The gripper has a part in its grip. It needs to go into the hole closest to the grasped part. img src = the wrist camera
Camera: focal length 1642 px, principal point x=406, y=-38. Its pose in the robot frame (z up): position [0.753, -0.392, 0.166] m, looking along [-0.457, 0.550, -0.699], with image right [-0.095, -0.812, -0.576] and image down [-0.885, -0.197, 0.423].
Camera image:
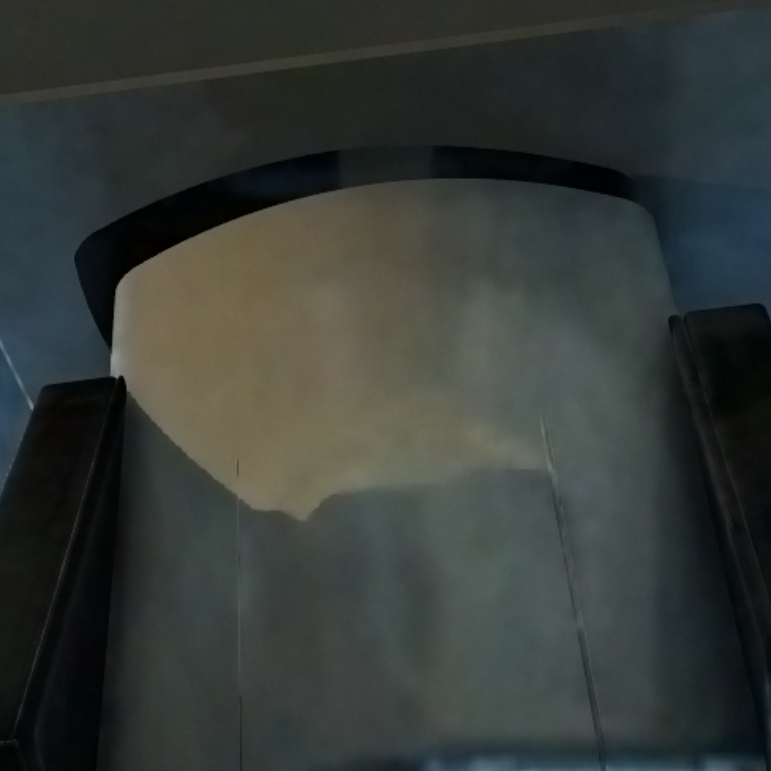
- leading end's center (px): x=393, y=305
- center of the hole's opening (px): x=366, y=277
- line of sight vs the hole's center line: 54°
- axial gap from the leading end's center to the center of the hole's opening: 3.0 mm
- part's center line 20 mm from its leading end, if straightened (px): x=410, y=526
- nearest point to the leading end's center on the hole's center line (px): x=368, y=306
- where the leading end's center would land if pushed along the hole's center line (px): x=391, y=275
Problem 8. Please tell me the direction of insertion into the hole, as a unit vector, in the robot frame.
[0.27, 0.59, -0.76]
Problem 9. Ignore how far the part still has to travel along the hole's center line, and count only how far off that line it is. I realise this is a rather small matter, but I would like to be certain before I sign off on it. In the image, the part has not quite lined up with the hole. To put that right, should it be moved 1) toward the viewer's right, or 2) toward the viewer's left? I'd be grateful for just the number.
2
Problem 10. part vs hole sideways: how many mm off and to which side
2.1 mm, right
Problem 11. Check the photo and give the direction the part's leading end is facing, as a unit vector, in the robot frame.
[0.20, 0.61, -0.77]
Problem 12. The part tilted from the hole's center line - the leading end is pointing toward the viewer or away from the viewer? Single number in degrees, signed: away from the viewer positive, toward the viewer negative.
4
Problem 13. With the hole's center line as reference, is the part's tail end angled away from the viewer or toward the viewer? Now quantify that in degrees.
4° toward
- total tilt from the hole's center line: 4°
